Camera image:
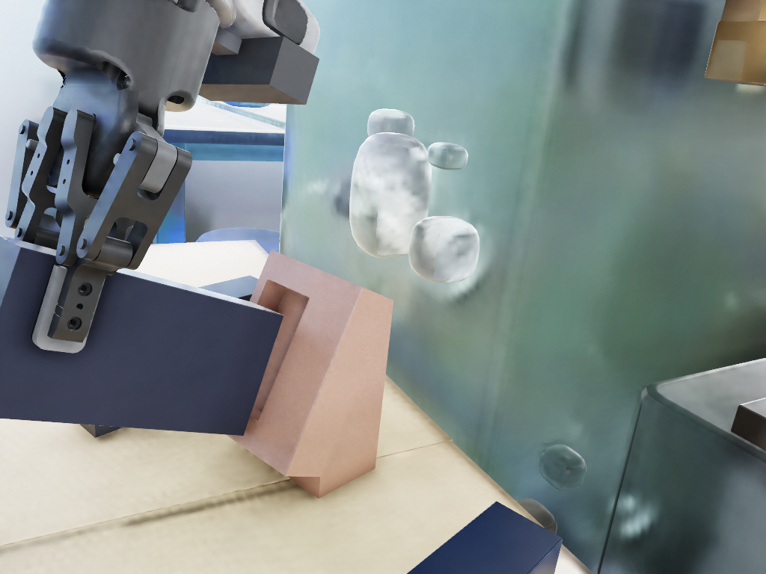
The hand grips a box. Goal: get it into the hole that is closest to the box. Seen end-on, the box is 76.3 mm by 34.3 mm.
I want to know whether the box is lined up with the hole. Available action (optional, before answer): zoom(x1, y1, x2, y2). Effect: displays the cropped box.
zoom(0, 114, 460, 574)
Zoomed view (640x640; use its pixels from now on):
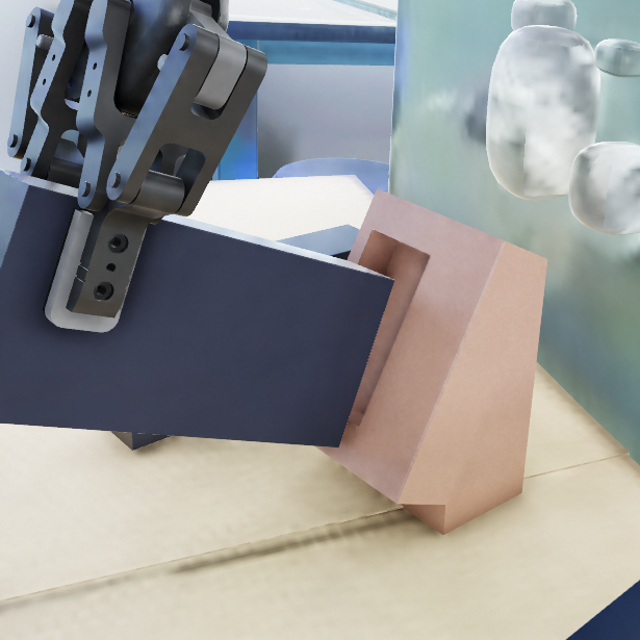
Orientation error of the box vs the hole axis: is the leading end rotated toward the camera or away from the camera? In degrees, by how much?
Toward, 6°
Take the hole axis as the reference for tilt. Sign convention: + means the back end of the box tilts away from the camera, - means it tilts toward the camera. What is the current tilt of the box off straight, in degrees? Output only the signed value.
+6
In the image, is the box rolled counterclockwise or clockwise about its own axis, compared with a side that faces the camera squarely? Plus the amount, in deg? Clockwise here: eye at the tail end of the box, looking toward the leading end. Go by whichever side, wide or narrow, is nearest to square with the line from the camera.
Clockwise, 11°
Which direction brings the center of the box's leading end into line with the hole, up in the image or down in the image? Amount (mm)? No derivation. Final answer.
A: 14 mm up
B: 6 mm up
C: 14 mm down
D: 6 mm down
A
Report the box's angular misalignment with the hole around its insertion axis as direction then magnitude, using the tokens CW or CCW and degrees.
CCW 3
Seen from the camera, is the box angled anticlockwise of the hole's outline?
Yes
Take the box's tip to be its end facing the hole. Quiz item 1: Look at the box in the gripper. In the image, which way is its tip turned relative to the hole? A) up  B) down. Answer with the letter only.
A
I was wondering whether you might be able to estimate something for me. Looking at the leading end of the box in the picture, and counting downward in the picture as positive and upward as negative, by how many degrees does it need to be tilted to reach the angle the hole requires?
+2°
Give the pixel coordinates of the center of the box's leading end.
[344, 351]
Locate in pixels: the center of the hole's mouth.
[365, 325]
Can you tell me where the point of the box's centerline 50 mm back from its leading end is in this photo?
[248, 335]
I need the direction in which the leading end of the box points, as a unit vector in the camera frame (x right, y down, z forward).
[0.62, 0.22, 0.75]
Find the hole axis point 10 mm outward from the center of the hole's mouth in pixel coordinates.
[350, 321]
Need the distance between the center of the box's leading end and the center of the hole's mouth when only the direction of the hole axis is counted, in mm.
8 mm
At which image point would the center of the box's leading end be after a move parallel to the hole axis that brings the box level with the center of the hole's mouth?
[357, 354]
